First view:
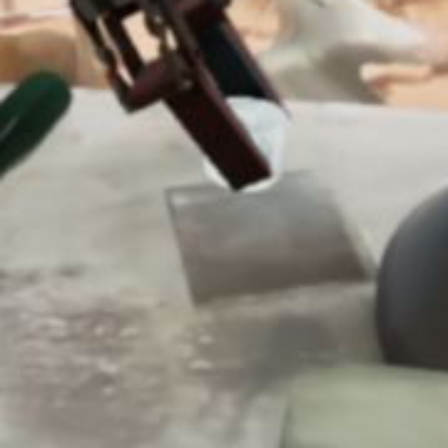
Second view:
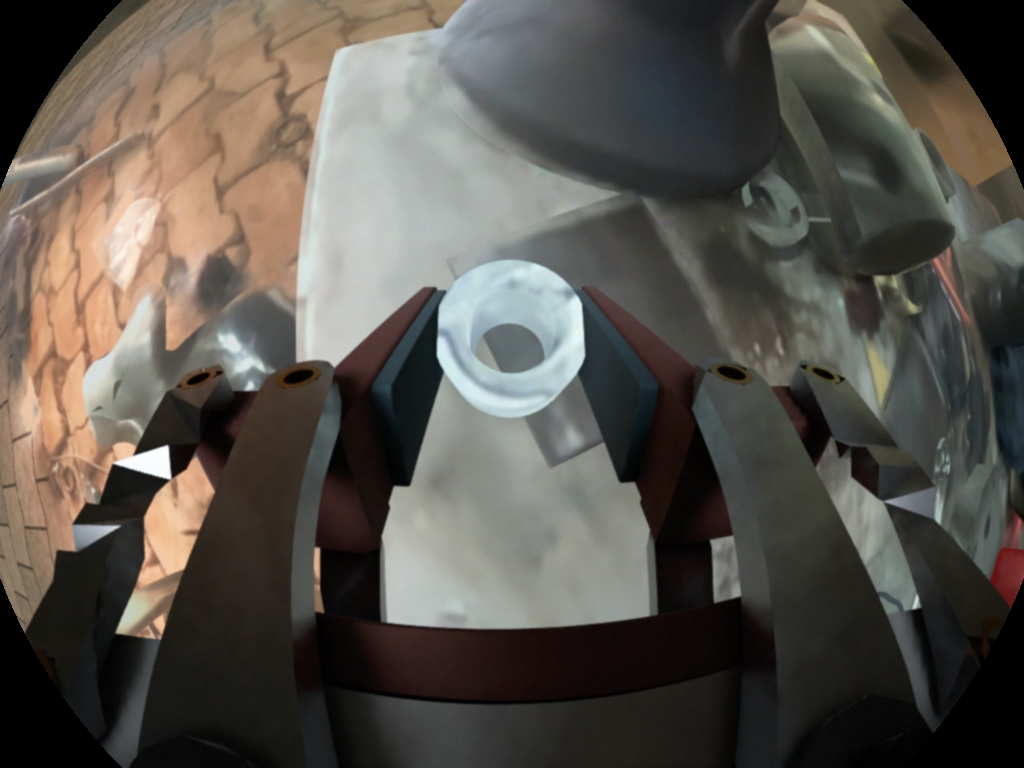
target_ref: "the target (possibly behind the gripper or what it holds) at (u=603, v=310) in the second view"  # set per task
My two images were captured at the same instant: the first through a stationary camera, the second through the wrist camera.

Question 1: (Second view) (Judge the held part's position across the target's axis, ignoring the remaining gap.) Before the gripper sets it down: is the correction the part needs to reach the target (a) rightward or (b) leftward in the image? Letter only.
a

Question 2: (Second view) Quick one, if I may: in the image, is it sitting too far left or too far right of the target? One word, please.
left

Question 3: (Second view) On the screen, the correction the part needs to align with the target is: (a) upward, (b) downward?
(a) upward

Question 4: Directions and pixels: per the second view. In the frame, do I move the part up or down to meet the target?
up

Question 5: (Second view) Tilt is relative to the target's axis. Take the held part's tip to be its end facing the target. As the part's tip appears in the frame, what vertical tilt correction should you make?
Tip tilted up

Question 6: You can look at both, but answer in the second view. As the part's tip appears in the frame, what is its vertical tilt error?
Tip tilted down

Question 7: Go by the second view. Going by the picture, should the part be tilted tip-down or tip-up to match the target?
tip-up
